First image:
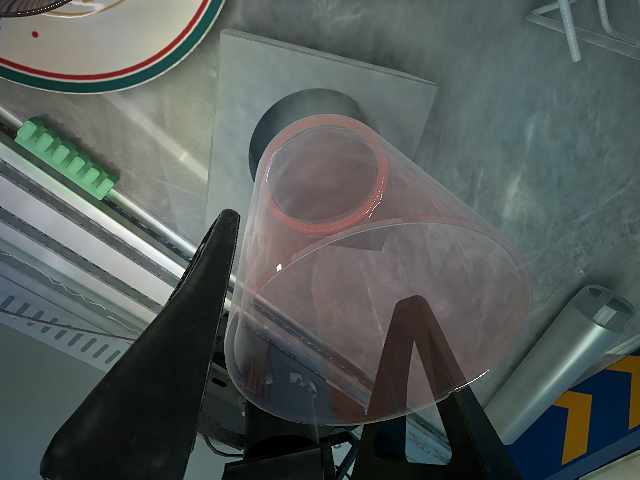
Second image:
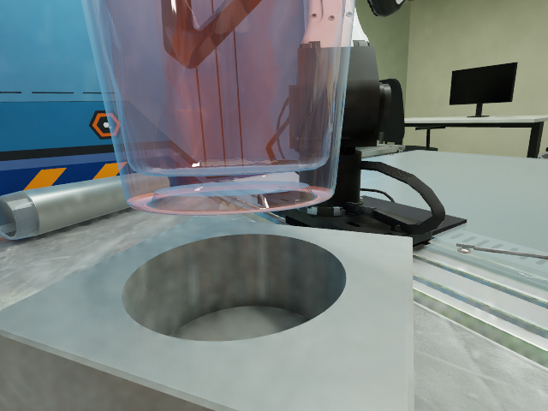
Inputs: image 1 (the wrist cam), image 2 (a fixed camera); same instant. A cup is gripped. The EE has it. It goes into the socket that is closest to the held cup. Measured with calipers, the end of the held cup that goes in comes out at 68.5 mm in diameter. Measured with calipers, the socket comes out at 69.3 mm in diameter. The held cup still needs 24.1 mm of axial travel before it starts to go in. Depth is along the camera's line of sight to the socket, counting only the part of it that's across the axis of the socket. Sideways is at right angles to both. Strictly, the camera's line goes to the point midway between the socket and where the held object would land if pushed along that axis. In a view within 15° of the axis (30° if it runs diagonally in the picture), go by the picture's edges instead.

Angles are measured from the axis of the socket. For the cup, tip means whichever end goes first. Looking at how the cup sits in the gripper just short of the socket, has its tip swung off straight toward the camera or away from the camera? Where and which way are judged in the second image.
Its tip has swung 6° toward the camera.
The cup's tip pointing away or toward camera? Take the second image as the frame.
toward
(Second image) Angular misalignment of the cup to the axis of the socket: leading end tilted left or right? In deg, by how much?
Left, 1°
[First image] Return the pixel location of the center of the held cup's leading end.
(323, 179)
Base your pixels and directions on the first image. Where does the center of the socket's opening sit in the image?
(317, 160)
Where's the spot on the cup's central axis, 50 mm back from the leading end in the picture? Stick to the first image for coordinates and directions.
(347, 244)
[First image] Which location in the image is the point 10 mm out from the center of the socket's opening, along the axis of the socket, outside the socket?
(319, 166)
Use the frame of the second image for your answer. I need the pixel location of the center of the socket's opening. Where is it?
(237, 270)
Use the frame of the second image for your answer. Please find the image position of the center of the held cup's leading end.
(234, 198)
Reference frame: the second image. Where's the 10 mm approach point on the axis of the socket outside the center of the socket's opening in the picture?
(235, 242)
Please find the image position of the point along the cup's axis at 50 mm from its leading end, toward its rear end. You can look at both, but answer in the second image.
(225, 25)
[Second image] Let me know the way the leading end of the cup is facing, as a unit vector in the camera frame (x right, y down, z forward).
[0.03, 0.99, 0.15]
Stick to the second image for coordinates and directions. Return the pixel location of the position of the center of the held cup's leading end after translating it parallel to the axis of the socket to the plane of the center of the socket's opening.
(239, 269)
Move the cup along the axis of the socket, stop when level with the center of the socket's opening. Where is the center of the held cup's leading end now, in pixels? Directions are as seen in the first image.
(316, 162)
